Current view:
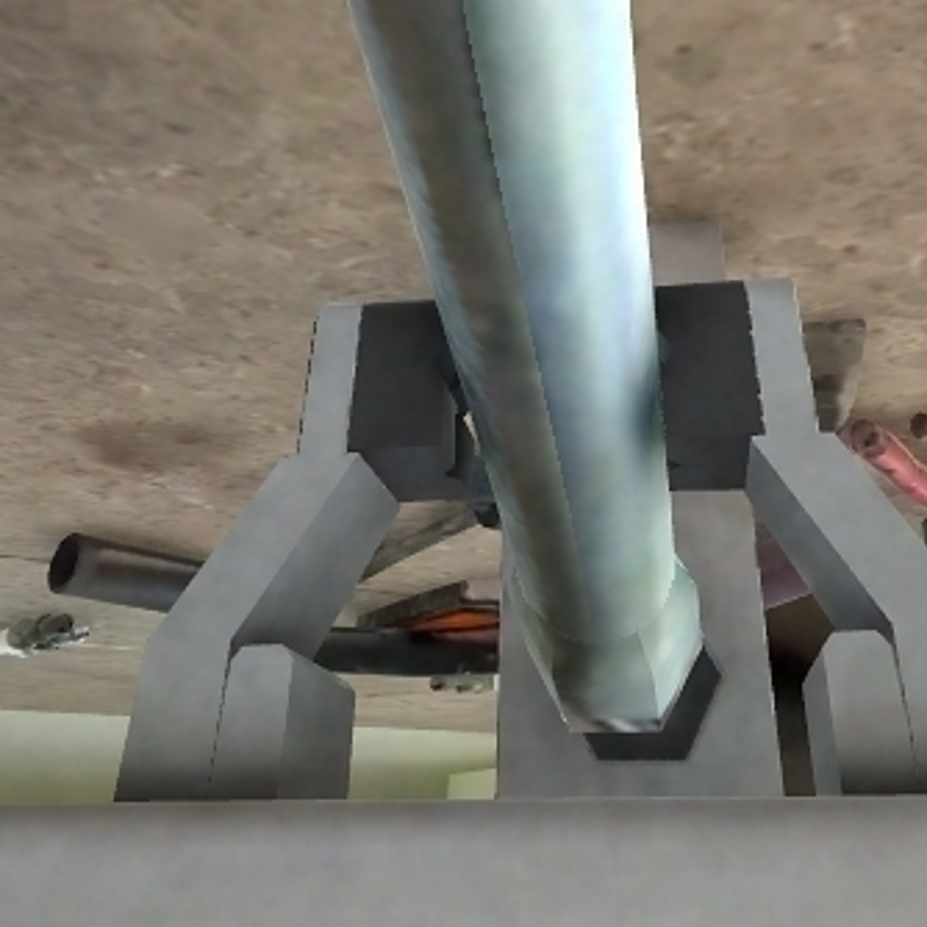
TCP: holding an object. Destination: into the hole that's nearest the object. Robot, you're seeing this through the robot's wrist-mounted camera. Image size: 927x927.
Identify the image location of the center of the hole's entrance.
[635, 670]
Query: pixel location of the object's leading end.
[614, 651]
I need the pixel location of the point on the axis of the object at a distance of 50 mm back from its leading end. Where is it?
[586, 489]
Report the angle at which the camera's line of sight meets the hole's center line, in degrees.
8°
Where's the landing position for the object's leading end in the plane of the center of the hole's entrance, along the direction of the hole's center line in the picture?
[623, 673]
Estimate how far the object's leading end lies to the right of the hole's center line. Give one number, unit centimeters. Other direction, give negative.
-0.22
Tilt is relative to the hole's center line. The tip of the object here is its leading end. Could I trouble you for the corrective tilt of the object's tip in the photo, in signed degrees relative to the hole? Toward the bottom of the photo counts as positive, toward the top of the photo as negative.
-13°
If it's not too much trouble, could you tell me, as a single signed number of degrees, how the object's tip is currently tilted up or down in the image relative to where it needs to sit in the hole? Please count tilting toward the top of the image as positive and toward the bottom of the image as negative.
-13°
